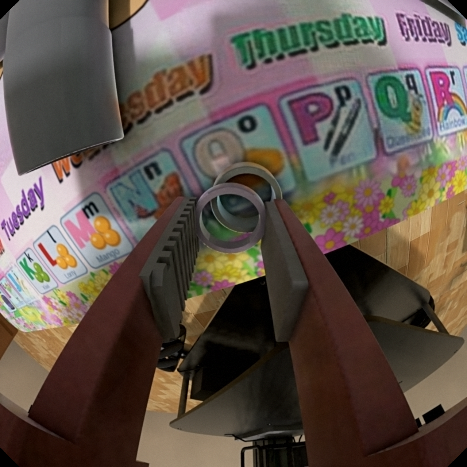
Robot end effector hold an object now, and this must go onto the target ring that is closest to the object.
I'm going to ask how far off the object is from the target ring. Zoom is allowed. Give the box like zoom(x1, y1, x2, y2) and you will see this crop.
zoom(150, 140, 320, 310)
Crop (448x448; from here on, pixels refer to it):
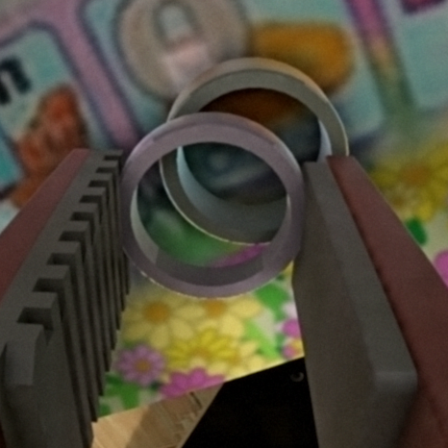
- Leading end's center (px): x=211, y=201
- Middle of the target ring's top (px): x=254, y=162
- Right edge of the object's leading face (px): x=305, y=198
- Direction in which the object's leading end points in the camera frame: [0.01, -0.48, 0.88]
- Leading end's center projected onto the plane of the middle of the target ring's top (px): x=211, y=196
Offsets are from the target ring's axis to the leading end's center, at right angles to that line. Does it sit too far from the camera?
Yes.
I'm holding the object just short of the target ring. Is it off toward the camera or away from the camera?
It's off away from the camera.
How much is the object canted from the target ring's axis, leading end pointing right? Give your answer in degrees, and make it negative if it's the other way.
0
